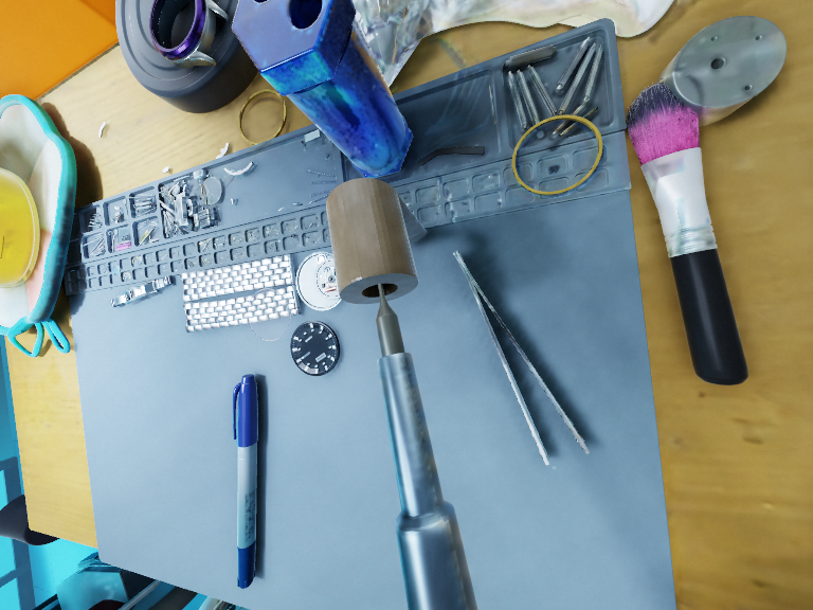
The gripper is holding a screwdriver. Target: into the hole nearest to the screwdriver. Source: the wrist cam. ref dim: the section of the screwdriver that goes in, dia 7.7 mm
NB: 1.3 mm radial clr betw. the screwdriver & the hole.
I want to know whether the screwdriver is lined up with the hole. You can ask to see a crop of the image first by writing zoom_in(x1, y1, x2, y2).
zoom_in(260, 240, 470, 450)
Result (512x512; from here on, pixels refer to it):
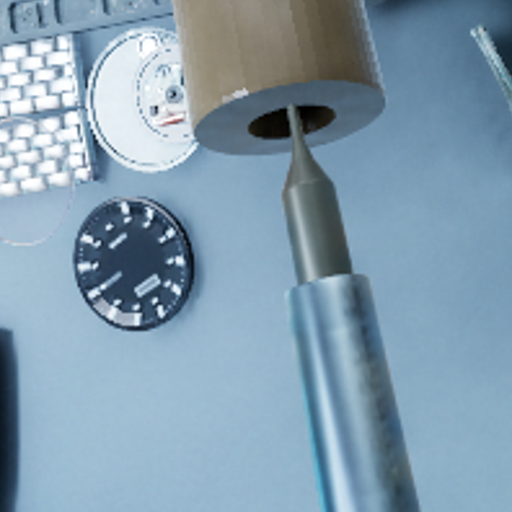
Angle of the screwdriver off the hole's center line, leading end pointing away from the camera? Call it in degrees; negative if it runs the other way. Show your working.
Leading end at (291, 105)
30 mm back along its center line: (353, 425)
If it were straight, that would be at (354, 421)
The difference has a component of 5.1 px nearer to the camera
At about 1.77 px/mm, that's 5.1 / 1.77 = 2.9 mm
Its rear end leans asin(2.9 / 30) = 6° that way, so its leading end points further from the camera
Answer: 6
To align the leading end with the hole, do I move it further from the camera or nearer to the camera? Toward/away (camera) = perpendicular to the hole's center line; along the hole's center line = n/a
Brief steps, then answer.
Leading end at (291, 105), hole at (292, 122)
Gap along the axis ≈ 1.7 mm
Pushed straight in, it lands at (288, 90)
Its miss has a component of 32.4 px nearer to the camera
Scale that way ≈ 3.38 px/mm
Offset = 32.4 / 3.38 = 9.6 mm
Answer: further
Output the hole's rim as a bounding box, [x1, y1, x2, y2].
[247, 104, 335, 139]
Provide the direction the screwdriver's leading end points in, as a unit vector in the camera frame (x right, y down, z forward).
[-0.21, -0.91, 0.36]
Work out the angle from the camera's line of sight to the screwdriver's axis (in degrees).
63°
